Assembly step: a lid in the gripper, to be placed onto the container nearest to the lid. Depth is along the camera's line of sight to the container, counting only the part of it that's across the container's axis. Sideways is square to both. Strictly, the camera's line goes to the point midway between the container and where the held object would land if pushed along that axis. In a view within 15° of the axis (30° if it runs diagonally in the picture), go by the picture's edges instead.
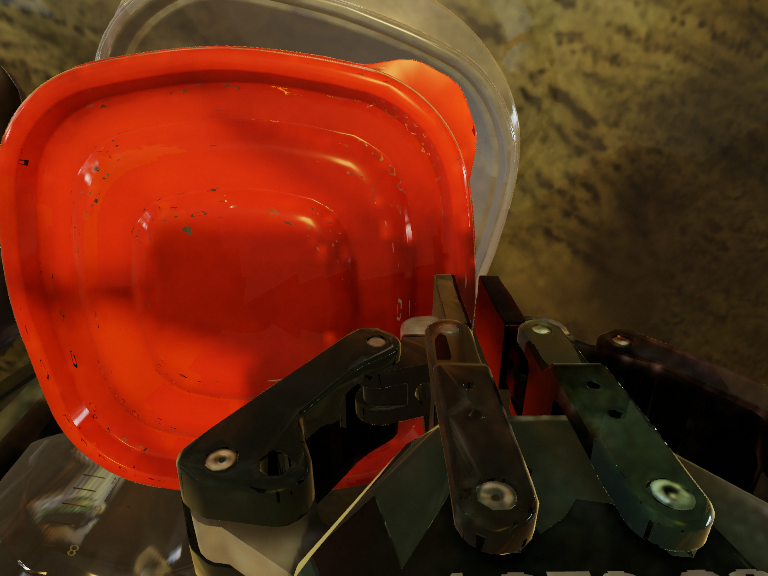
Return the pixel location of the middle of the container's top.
(293, 225)

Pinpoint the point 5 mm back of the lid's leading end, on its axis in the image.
(256, 294)

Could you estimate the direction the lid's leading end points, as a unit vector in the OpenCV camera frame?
[-0.02, -0.31, 0.95]

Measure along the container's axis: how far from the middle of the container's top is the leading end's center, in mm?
18.7 mm

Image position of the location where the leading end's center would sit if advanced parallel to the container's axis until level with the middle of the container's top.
(269, 269)

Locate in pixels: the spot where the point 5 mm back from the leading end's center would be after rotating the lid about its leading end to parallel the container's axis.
(256, 295)

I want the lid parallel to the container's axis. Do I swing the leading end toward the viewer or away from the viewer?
toward

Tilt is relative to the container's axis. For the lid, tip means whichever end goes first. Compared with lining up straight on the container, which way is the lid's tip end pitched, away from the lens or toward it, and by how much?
Away from the lens, 5.6°

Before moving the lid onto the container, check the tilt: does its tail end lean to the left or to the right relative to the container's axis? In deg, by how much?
3.2 deg left

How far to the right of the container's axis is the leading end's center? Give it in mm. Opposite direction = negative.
-0.8

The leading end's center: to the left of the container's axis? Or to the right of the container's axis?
left

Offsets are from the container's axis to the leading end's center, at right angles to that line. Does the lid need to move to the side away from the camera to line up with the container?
No
